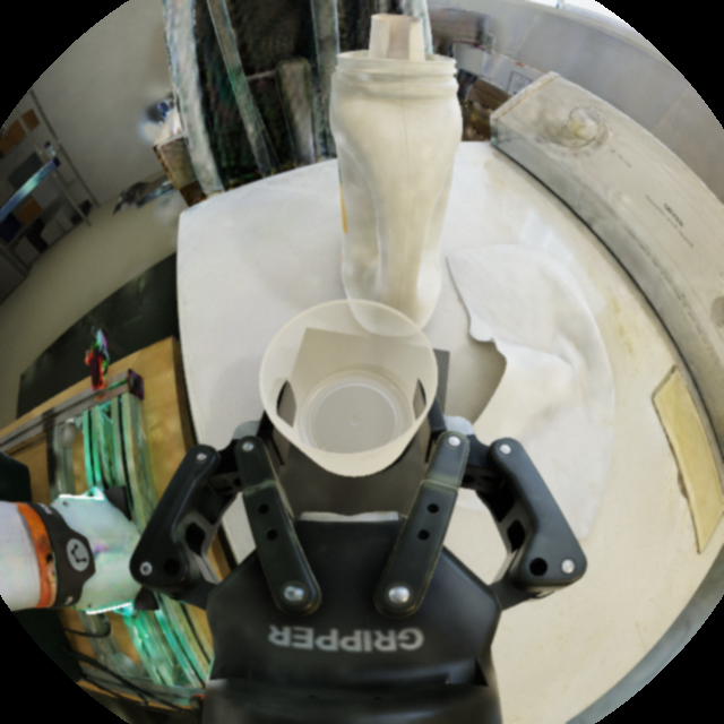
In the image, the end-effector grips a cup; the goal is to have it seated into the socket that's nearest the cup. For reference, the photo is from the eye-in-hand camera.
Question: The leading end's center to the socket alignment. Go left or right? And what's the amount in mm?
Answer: right, 3.2 mm
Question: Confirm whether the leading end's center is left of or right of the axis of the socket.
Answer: left
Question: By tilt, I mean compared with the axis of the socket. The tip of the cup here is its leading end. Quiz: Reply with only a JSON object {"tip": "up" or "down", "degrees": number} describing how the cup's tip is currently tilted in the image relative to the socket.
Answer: {"tip": "down", "degrees": 6}
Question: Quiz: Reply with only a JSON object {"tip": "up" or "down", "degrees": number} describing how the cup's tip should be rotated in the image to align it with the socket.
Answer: {"tip": "up", "degrees": 6}
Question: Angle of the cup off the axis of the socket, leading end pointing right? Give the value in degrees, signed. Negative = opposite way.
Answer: 0
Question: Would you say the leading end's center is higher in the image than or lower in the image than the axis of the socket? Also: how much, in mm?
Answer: lower, 4.2 mm
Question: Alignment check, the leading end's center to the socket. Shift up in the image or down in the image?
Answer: up
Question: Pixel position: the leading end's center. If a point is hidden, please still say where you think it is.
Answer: (355, 422)
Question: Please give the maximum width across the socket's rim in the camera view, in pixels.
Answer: 115 px
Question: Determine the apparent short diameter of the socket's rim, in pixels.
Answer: 111 px
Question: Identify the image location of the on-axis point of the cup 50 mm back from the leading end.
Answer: (348, 379)
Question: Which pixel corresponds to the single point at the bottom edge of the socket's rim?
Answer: (361, 475)
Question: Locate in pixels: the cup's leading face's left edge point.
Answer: (302, 421)
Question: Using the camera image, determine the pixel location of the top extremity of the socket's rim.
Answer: (361, 363)
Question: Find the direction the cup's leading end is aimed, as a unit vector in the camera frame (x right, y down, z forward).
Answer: [0.03, 0.51, 0.86]
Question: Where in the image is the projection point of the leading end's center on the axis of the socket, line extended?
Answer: (361, 414)
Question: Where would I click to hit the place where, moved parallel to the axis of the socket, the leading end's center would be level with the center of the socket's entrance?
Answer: (355, 424)
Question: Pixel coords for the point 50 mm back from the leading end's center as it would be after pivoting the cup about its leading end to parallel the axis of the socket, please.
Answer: (349, 392)
